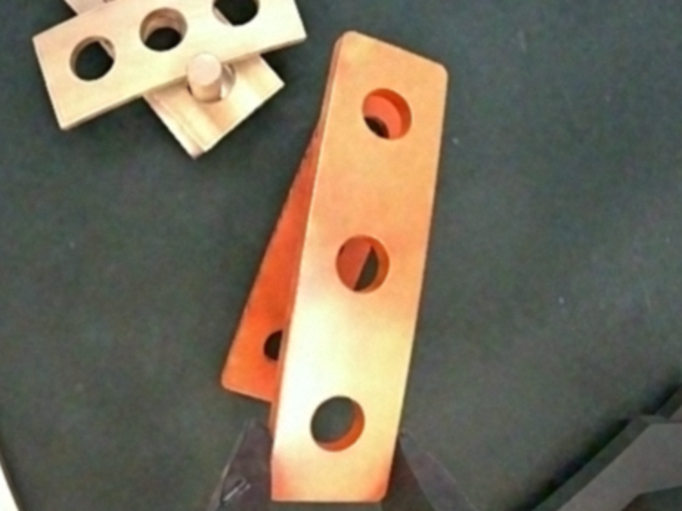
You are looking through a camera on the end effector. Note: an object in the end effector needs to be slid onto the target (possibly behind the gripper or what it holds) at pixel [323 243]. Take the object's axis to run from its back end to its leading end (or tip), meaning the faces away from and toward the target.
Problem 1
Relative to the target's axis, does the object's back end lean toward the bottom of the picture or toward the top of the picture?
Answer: up
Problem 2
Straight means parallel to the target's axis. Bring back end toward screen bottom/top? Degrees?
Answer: Toward screen bottom, 11°
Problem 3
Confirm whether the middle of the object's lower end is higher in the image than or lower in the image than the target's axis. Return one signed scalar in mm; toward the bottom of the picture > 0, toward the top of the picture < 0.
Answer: 0.2
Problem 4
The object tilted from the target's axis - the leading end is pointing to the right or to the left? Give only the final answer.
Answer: left
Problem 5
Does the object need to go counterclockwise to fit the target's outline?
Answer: No
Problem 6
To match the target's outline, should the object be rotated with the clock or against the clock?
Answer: with
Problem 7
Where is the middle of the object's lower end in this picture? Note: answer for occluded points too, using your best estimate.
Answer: (357, 266)
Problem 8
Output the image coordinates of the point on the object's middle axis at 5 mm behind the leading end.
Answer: (366, 266)
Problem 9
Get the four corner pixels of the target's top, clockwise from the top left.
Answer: (346, 60), (432, 103), (304, 412), (218, 388)
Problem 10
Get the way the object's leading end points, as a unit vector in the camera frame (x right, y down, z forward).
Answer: [-0.35, -0.12, 0.93]
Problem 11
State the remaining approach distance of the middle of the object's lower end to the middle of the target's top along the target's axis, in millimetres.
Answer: Unclear from nearly end-on: probably 30 to 46 mm. A look from the side would help.
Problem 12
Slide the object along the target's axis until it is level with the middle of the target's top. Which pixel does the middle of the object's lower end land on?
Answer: (322, 243)
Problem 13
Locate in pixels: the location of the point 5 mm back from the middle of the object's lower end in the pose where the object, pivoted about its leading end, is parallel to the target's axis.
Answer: (363, 271)
